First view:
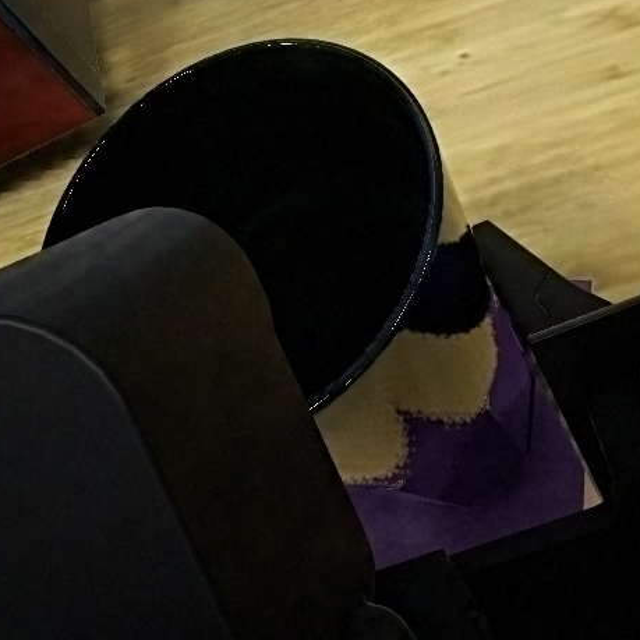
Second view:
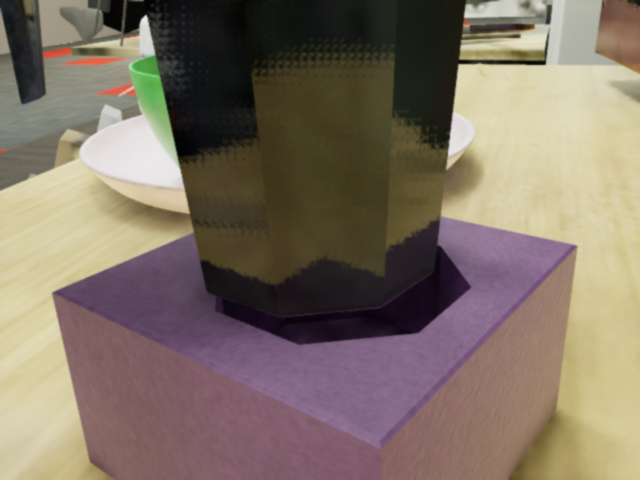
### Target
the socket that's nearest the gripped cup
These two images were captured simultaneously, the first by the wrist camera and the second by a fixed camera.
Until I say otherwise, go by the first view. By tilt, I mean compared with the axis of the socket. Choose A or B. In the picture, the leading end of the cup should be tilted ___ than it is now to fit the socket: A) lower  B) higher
A
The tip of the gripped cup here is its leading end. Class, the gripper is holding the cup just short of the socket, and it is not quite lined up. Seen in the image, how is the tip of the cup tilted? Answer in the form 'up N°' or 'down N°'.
up 2°
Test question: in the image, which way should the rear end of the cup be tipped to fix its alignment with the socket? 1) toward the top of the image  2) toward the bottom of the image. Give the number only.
1
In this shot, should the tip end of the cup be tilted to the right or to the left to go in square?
It should be tilted to the left.
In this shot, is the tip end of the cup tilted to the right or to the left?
It's tilted to the right.
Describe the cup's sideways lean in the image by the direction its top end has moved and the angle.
Left, 3°
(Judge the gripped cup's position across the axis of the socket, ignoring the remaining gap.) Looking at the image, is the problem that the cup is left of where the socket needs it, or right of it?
It's right of it.
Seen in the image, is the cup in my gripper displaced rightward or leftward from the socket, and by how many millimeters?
Rightward, 2 mm
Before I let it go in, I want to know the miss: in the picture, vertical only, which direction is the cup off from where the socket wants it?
Down
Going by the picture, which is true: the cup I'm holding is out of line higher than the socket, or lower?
lower
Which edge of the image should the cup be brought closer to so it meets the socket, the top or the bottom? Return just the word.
top
